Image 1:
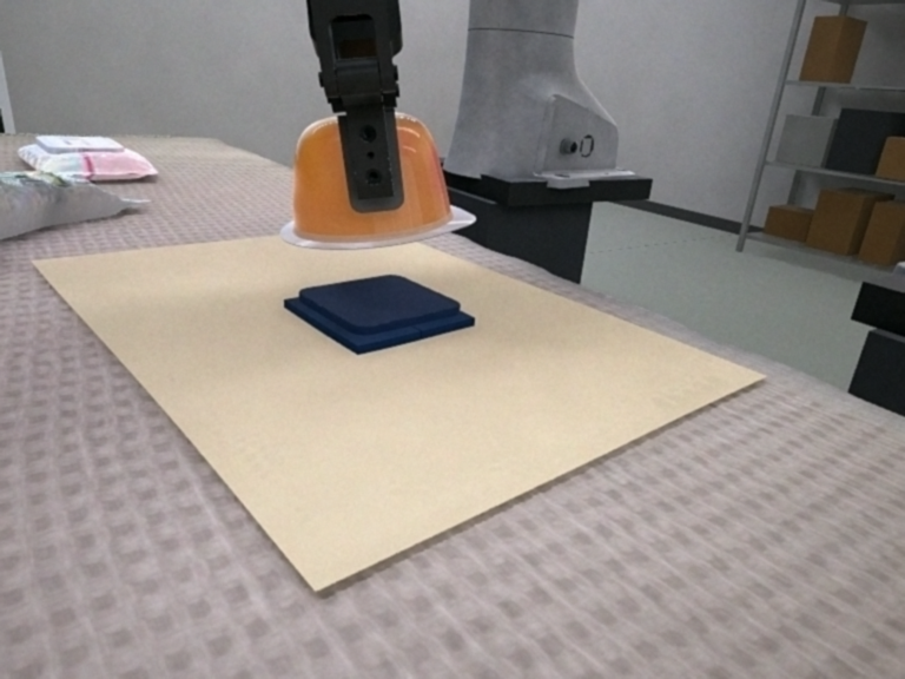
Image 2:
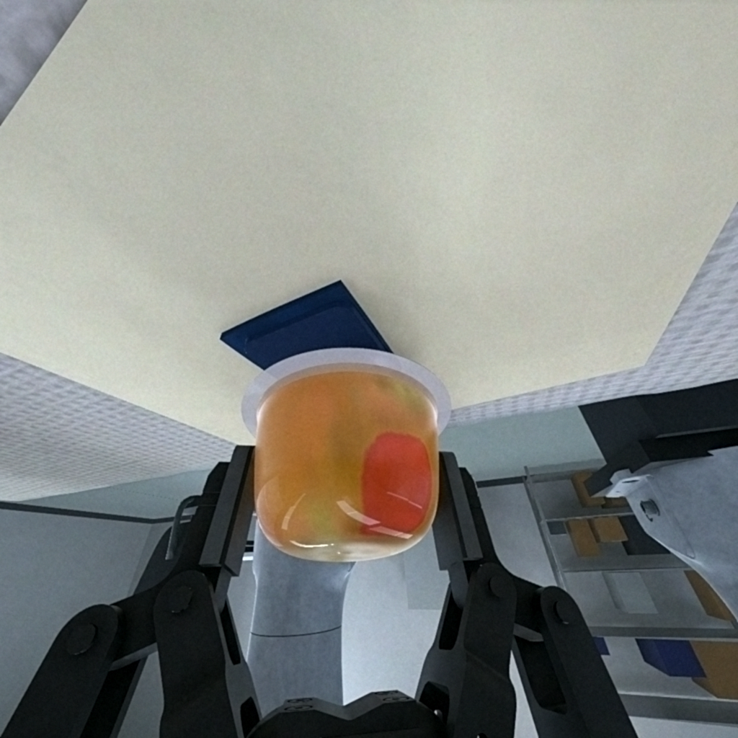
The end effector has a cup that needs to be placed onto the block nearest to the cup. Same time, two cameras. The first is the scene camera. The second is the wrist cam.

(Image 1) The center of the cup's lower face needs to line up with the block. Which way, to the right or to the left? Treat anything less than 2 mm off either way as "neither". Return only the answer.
neither
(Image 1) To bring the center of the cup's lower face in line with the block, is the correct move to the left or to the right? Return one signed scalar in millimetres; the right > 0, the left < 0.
1.4
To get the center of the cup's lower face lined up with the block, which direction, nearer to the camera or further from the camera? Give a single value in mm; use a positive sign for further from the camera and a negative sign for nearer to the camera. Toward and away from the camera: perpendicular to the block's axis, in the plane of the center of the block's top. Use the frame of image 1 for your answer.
-10.6
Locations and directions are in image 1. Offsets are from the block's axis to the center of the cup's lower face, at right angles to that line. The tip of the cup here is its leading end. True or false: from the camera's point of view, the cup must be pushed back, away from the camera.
False
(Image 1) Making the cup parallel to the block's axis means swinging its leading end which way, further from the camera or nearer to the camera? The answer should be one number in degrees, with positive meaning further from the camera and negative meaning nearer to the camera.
-1
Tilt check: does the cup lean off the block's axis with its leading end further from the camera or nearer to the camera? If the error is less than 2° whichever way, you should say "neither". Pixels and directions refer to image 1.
neither
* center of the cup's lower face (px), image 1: (379,223)
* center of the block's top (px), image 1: (379,297)
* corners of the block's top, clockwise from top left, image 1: (291,289), (395,272), (468,304), (359,328)
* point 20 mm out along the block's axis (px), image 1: (381,256)
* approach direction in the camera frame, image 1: [-0.07, 0.92, 0.38]
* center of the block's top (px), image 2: (326,363)
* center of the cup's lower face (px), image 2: (346,424)
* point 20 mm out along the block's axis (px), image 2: (323,398)
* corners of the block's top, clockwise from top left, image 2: (235,348), (345,301), (402,376), (314,402)
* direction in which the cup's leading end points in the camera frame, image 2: [-0.04, -0.73, 0.68]
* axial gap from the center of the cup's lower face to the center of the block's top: 32.9 mm
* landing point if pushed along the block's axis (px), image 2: (347,363)
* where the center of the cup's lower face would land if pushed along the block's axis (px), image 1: (377,290)
